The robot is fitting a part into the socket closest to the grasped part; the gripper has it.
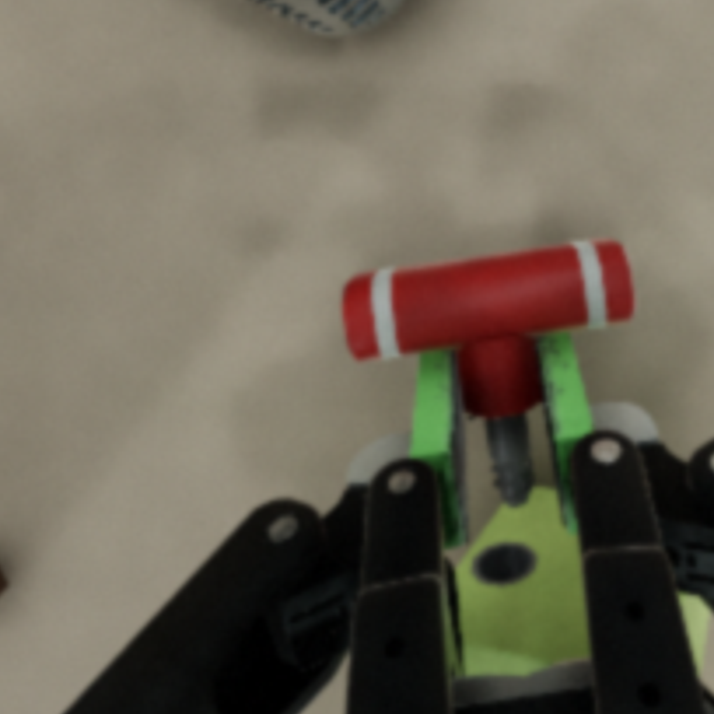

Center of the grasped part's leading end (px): [516, 501]
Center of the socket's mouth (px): [504, 562]
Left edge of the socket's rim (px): [477, 567]
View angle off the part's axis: 62 deg
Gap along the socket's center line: 22 mm
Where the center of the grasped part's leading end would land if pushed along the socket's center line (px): [528, 597]

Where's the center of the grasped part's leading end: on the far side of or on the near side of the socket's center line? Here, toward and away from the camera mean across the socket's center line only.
Near side
